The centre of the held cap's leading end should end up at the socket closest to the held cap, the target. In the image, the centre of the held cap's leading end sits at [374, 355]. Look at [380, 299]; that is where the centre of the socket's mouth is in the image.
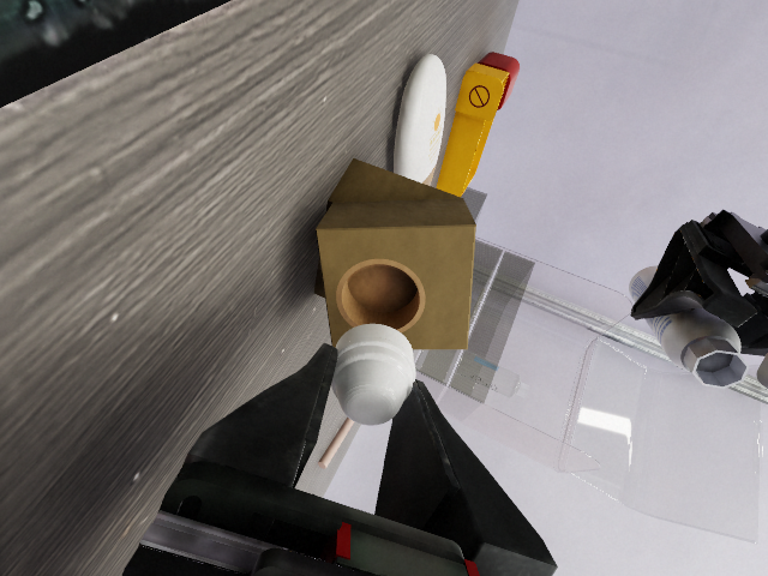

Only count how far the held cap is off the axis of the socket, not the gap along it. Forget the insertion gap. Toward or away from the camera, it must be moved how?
Toward the camera
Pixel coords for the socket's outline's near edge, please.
[385, 264]
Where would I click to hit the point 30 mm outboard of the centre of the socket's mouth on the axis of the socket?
[375, 337]
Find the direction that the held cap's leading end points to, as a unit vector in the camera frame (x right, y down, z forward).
[0.04, -0.48, 0.88]
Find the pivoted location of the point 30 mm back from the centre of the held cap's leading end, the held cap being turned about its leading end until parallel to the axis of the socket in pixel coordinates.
[367, 407]
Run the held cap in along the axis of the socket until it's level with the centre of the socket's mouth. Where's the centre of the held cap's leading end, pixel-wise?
[377, 324]
